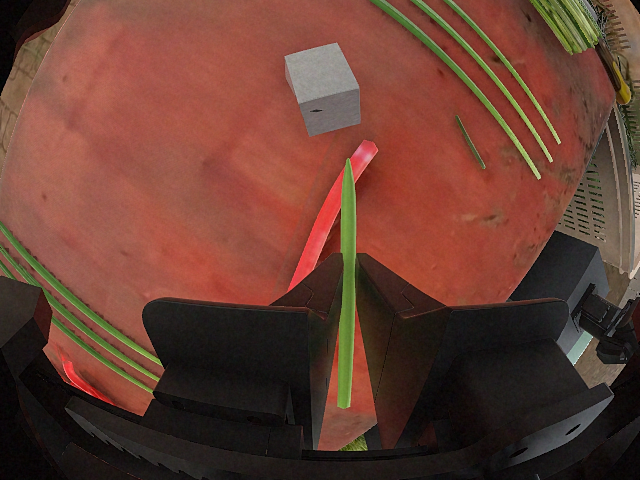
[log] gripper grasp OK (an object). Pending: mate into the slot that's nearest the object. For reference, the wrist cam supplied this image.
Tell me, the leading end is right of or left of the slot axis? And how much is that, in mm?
right, 7.1 mm
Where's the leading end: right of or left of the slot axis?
right
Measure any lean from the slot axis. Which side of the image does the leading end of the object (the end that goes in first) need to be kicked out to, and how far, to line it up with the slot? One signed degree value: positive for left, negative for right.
15.5°
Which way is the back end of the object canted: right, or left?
It's canted left.
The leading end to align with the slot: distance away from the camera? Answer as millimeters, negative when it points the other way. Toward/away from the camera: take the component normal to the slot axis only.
-8.8
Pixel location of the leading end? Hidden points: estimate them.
[348, 158]
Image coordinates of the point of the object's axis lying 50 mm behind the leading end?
[348, 267]
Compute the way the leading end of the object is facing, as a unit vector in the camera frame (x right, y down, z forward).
[0.03, -0.98, 0.20]
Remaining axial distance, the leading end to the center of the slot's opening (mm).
25.9 mm
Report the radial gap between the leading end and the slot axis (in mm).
11.3 mm
